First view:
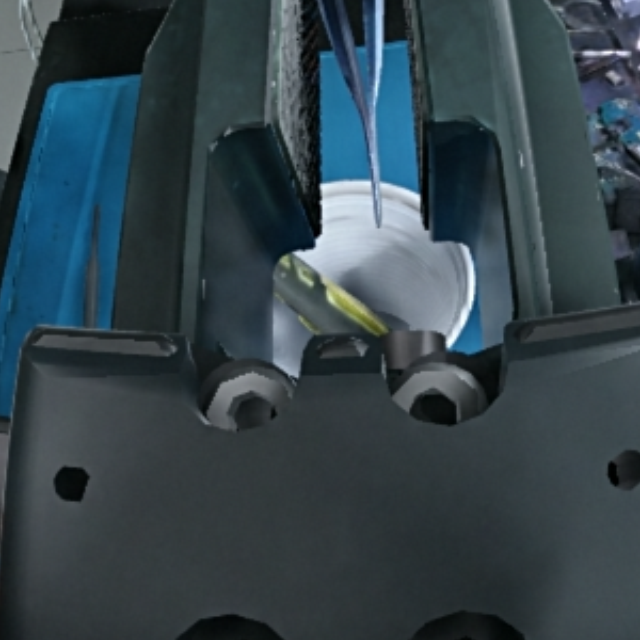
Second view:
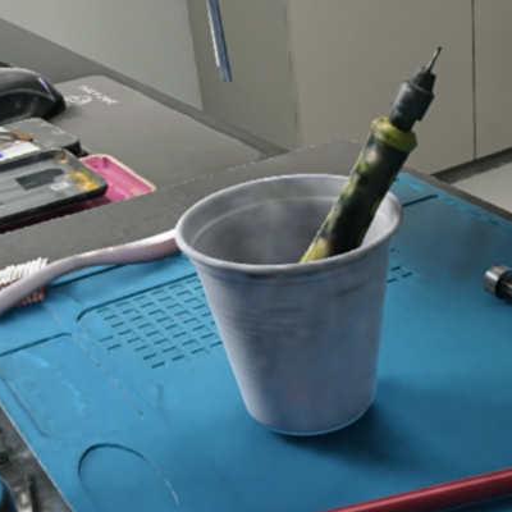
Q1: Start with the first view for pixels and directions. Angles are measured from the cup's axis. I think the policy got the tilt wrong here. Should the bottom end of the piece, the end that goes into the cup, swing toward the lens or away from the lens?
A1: toward

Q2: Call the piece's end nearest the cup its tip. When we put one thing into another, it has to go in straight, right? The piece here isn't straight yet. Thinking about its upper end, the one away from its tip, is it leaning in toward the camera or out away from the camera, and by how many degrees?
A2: In toward the camera, 4 degrees.

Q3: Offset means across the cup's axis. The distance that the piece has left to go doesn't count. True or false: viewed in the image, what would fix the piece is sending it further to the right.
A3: False

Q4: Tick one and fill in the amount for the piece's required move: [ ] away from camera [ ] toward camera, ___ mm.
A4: Away from camera, 9.4 mm

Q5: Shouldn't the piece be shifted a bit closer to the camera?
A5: No
